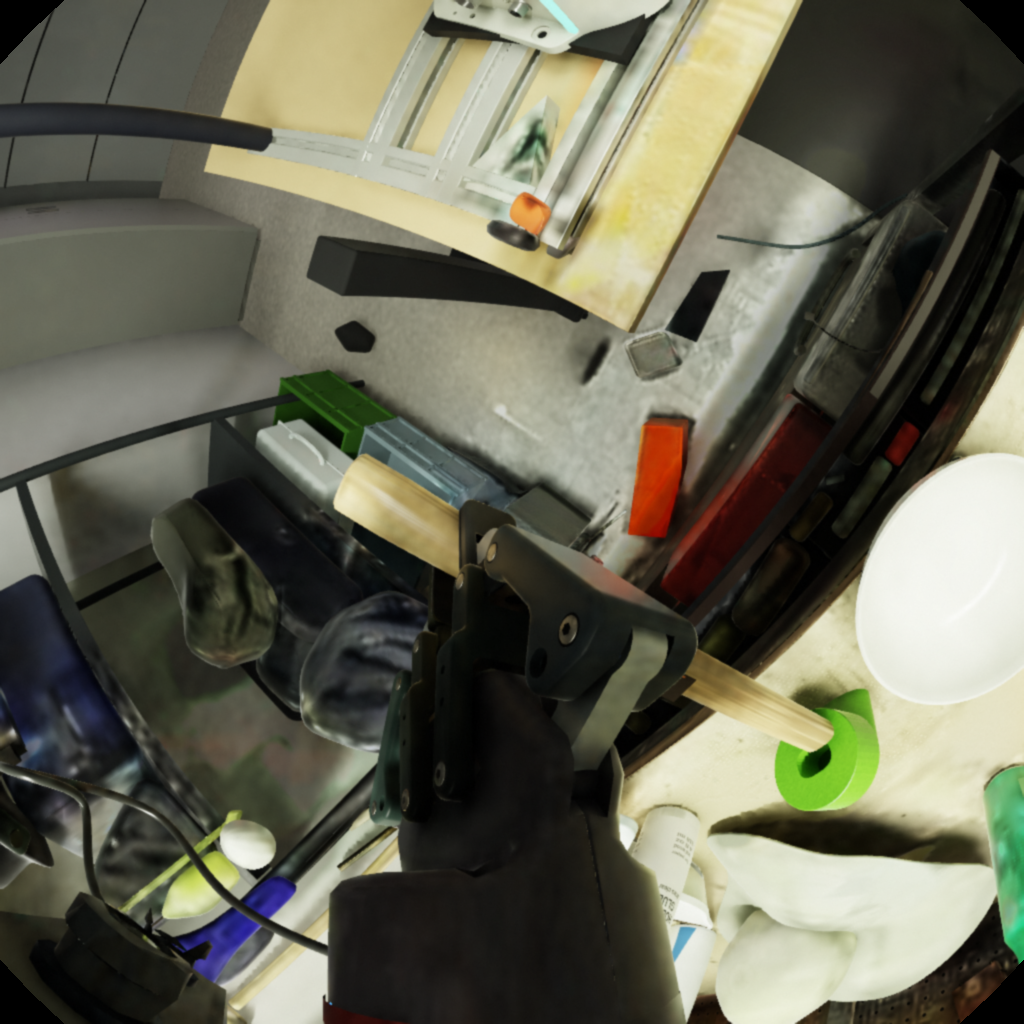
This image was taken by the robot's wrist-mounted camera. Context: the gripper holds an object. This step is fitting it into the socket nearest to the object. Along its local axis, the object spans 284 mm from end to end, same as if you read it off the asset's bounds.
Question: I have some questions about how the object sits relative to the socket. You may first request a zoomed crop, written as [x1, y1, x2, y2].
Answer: [700, 670, 860, 830]
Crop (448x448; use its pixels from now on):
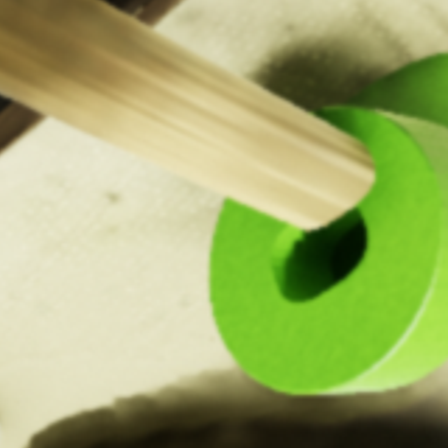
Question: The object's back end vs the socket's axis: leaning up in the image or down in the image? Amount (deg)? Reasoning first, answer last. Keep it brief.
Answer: Leading end at (331, 185)
50 mm back along its center line: (204, 123)
If it were straight, that would be at (191, 163)
The difference has a component of 41.0 px up in the image
At about 5.24 px/mm, that's 41.0 / 5.24 = 7.8 mm
Its back end leans asin(7.8 / 50) = 9° that way, so its leading end points down in the image
=> up, 9 degrees
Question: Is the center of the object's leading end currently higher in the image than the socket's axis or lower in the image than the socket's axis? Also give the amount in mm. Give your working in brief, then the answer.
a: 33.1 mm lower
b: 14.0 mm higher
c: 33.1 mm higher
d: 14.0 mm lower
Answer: Leading end at (331, 185), socket at (318, 249)
Gap along the axis ≈ 5.3 mm
Pushed straight in, it lands at (344, 187)
Its miss has a component of 64.7 px up in the image
Scale that way ≈ 4.61 px/mm
Offset = 64.7 / 4.61 = 14.0 mm
=> b
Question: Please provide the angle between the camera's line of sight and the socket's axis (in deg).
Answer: 35 degrees
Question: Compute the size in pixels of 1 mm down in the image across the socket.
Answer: 4.6
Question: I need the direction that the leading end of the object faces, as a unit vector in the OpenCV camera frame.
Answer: [0.85, 0.51, 0.15]
